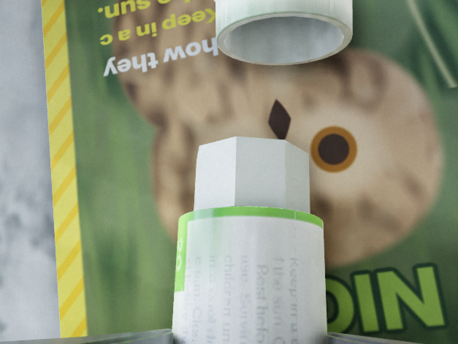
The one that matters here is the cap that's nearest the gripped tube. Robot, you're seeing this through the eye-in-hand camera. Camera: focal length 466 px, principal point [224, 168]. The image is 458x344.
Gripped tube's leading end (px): [250, 157]
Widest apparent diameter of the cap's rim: 118 px
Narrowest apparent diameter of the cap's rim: 46 px
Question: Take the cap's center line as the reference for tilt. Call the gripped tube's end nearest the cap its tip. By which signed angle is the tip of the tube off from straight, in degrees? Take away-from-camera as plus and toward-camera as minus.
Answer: +11°
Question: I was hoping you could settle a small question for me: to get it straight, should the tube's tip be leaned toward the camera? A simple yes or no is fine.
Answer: Yes
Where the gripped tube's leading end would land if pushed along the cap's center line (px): [251, 43]
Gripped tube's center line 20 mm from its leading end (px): [249, 253]
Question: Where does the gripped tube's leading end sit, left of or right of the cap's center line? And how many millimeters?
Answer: 6.8 mm left
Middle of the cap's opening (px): [282, 42]
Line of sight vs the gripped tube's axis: 71°
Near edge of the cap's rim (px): [285, 16]
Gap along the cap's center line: 24.8 mm
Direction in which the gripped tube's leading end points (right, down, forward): [0.03, -0.95, 0.31]
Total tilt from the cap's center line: 11°
